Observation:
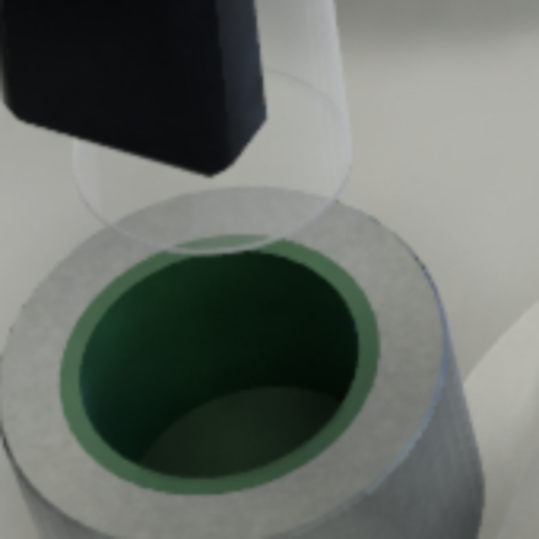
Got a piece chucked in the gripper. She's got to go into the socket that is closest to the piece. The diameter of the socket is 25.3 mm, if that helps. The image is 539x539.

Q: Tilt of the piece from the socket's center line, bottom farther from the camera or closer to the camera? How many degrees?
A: 7° closer
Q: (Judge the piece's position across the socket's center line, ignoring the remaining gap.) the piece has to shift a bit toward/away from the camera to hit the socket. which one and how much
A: toward, 4.3 mm
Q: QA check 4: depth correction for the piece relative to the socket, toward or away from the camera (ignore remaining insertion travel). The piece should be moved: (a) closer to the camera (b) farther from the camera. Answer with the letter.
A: a
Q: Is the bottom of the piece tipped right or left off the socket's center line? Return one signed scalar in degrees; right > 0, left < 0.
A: -8
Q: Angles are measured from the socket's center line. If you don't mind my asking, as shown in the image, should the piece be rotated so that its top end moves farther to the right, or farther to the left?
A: Its top end should move 8° farther to the left.
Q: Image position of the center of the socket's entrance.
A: (218, 362)
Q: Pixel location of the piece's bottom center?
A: (213, 160)
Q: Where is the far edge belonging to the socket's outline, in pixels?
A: (187, 258)
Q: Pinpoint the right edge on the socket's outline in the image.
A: (354, 321)
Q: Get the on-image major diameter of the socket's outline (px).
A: 284
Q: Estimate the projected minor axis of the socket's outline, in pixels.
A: 221
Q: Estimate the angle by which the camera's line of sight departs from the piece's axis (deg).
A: 48
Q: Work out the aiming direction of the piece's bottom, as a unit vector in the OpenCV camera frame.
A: [0.12, 0.70, 0.70]
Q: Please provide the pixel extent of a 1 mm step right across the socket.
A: 11.2
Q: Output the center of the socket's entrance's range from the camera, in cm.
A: 42.6 cm
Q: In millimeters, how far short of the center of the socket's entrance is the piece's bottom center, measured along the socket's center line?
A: 21.6 mm
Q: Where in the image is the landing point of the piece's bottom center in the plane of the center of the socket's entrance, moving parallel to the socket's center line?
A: (258, 311)
